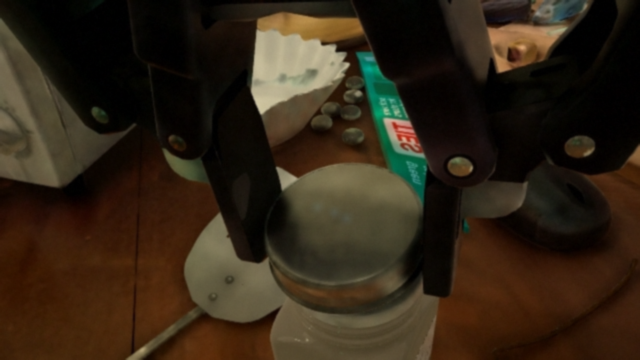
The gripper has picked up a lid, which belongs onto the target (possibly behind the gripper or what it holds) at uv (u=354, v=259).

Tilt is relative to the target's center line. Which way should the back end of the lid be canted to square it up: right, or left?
It should be canted right.
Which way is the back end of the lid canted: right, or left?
It's canted left.
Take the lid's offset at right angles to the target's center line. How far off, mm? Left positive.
1.9 mm
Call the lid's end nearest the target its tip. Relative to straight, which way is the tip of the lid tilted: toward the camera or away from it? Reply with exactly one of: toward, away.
away
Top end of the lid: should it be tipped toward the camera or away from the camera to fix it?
away
